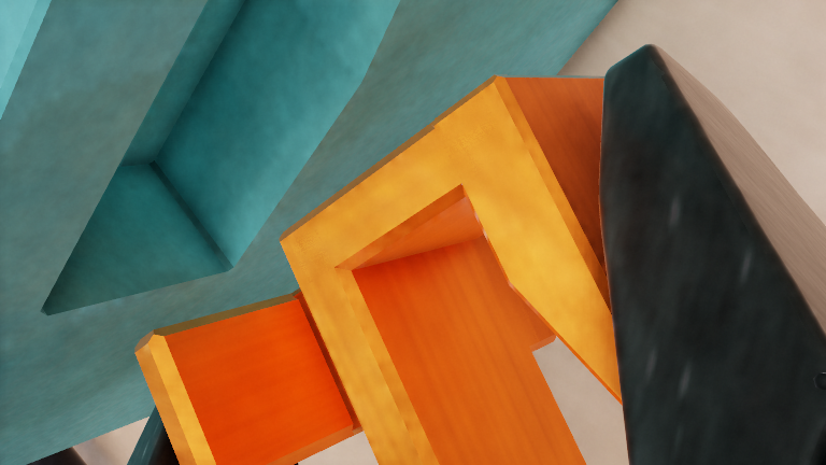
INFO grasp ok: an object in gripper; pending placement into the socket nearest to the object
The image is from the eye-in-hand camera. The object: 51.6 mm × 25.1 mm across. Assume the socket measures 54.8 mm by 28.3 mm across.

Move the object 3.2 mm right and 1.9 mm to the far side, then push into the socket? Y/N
No. That move goes the wrong way. Tilt the object's tail end 14° right and 8° to the near side, pivoting on its leading end. Move the object 3.2 mm left and 1.9 mm to the far side. Then guide it straight in.
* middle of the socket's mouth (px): (249,124)
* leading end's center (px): (367,218)
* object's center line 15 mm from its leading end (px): (434,362)
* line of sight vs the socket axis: 61°
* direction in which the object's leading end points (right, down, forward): [-0.42, -0.89, 0.17]
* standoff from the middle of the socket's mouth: 16.9 mm
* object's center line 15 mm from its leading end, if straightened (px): (466,338)
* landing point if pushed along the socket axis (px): (268,97)
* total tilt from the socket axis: 16°
